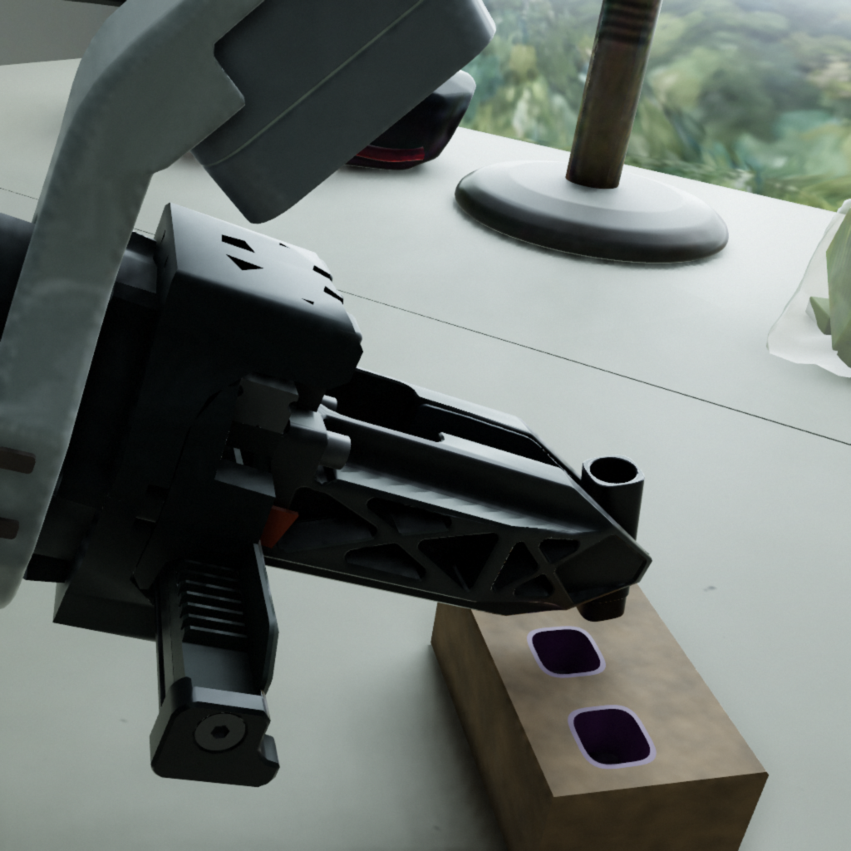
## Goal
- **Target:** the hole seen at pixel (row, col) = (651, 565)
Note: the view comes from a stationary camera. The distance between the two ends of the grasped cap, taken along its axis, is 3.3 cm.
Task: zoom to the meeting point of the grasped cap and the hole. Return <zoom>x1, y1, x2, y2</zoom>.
<zoom>390, 400, 700, 710</zoom>
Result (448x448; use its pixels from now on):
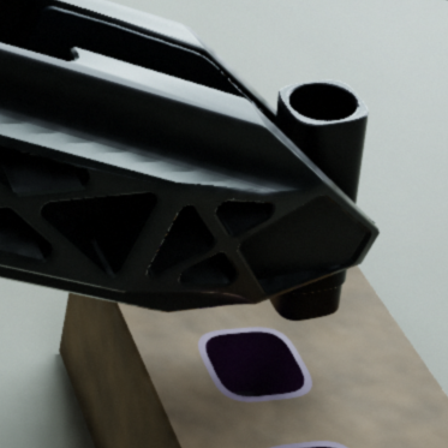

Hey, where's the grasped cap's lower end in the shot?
(301,299)

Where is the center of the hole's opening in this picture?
(254,363)

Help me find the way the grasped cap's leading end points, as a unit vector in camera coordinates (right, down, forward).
[0.00, 0.87, 0.49]

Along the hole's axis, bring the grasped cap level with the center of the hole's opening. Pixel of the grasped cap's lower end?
(289,341)

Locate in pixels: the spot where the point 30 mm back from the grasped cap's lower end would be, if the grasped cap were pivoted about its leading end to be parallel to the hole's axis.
(348,120)

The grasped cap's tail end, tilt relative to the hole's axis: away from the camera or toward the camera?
toward

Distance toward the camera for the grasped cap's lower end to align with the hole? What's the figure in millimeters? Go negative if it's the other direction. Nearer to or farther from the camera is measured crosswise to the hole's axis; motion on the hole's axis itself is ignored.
7

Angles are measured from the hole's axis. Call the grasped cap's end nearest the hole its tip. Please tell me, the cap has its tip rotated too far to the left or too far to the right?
Too far to the right.
